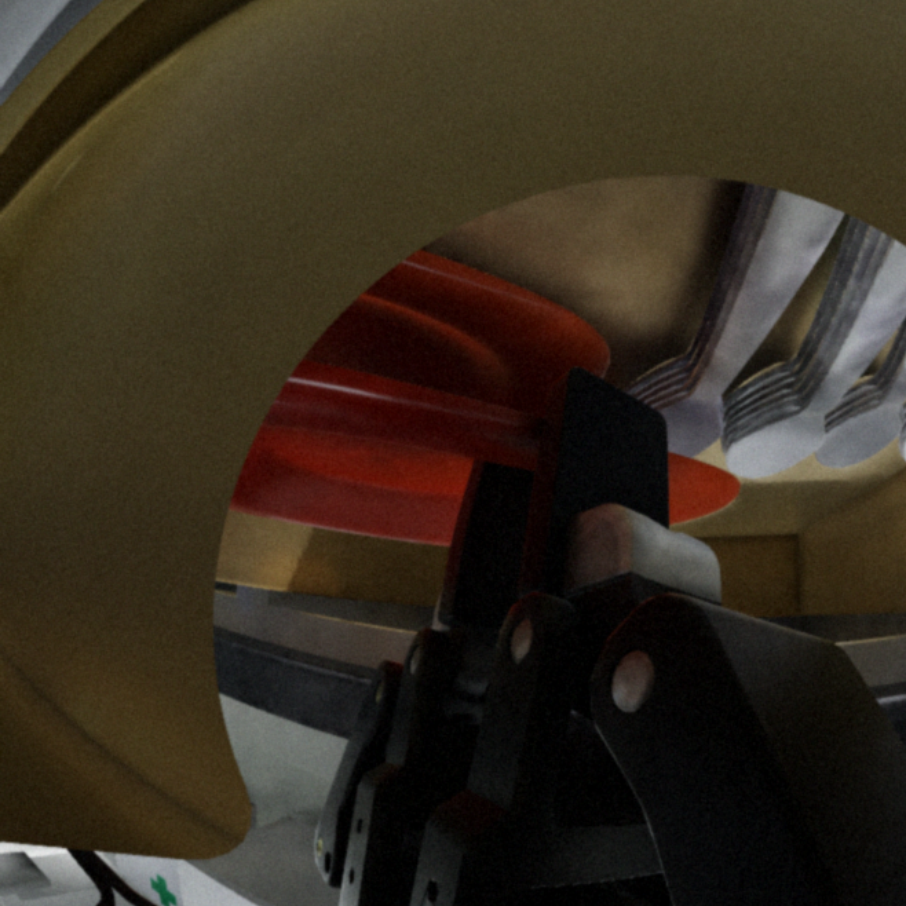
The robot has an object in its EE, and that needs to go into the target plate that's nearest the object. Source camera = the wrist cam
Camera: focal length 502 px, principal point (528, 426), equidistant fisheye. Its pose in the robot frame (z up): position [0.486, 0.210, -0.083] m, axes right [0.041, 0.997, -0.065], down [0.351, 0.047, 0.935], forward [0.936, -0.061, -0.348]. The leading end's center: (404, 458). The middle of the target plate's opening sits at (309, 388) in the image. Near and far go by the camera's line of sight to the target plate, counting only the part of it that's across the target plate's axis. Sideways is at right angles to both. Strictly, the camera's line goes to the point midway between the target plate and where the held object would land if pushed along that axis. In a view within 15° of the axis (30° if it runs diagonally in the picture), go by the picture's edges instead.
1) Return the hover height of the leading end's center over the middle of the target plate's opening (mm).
22 mm
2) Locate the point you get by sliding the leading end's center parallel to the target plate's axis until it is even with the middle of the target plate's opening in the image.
(414, 390)
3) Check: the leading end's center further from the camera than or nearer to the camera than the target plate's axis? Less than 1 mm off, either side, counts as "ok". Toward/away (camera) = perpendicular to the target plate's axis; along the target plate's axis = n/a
Nearer
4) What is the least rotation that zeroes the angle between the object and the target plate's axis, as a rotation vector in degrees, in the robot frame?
[2, 0, 0]
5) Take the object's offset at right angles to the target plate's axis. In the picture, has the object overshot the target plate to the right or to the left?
It has overshot to the right.
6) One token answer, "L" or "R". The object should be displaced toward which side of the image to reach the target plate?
L
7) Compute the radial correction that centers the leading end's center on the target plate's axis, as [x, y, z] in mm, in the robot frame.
[1.1, -37.4, 0.0]
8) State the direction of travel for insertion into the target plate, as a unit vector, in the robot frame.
[0.00, 0.00, -1.00]
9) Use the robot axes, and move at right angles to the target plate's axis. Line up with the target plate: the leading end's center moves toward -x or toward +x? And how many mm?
+x, 1 mm
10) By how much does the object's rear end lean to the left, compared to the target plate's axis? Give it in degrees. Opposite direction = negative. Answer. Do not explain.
-1
